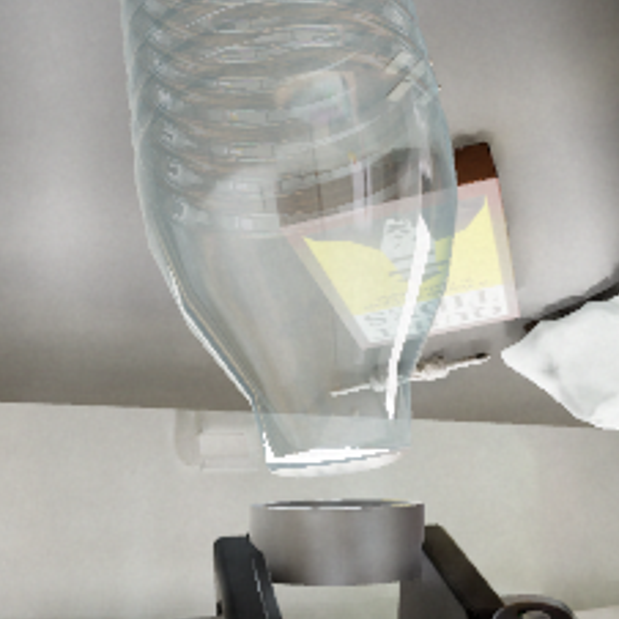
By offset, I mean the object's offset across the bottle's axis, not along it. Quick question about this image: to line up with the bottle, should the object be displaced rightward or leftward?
It should be displaced rightward.
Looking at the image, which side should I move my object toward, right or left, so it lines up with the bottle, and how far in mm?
Right, 1.6 mm
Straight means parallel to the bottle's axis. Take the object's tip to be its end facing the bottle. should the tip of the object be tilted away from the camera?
yes
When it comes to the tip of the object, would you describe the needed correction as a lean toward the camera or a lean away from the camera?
Away
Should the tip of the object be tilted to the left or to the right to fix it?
The tip should be tilted to the left.
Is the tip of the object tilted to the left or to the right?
The tip is tilted to the right.
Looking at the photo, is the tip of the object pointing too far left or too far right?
It's pointing too far right.
